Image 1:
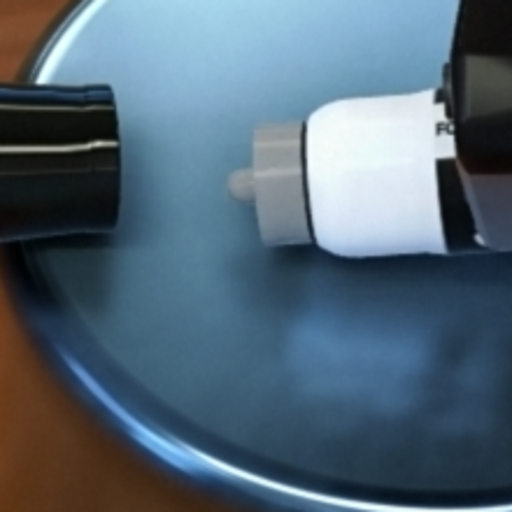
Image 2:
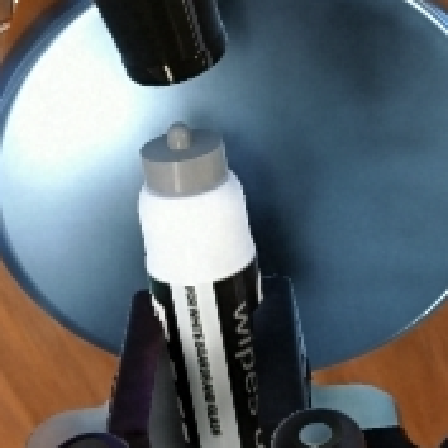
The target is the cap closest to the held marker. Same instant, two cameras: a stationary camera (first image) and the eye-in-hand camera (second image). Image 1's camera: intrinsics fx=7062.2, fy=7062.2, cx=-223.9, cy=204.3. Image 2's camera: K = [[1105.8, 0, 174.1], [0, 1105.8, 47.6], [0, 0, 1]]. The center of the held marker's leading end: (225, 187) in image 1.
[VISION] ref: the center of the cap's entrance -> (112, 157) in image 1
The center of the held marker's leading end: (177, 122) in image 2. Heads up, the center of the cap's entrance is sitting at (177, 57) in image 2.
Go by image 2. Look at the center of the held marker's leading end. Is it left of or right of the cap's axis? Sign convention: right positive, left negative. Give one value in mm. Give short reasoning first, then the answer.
Leading end at (177, 122), cap at (177, 57)
Gap along the axis ≈ 11.7 mm
Pushed straight in, it lands at (153, 58)
Its miss has a component of 22.4 px left
Scale that way ≈ 6.82 px/mm
Offset = 22.4 / 6.82 = 3.3 mm
=> -3.3
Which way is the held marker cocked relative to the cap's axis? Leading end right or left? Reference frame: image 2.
Right
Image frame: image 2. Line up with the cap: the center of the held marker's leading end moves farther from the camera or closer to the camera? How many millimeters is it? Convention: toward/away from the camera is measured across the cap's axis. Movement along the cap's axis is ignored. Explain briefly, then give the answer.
Image 2: leading end at (177, 122), cap at (177, 57)
Image 1: leading end at (225, 187), cap at (112, 157)
Let g be the gap along the axis, d the offset away from image 2's camera, and s the offset to the right in image 2
s ≈ -3.3 mm
In image 2 it looks 9.4 mm out along the axis: 0.88 g - 0.47 d - 0.01 s = 9.4
In image 1 it looks 3.6 mm across the axis (down is positive): 0.77 d - 0.64 s = 3.6
Solving: g = 11.7 mm, d = 1.9 mm
=> 1.9 mm closer
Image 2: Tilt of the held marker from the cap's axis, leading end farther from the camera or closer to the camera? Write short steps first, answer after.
Leading end at (177, 122)
50 mm back along its center line: (226, 402)
If it were straight, that would be at (261, 353)
The difference has a component of 40.8 px closer to the camera
At about 4.34 px/mm, that's 40.8 / 4.34 = 9.4 mm
Its rear end leans asin(9.4 / 50) = 11° that way, so its leading end points farther from the camera
=> Farther
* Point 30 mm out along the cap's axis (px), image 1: (395, 148)
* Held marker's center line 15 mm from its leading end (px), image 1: (368, 177)
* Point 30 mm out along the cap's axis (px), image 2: (232, 214)
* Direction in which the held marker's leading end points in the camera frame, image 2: [-0.16, -0.94, -0.28]
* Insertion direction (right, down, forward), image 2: [-0.29, -0.83, -0.47]
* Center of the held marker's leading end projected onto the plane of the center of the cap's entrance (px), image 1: (114, 191)
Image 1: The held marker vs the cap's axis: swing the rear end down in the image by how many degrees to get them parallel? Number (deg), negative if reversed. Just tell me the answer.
2
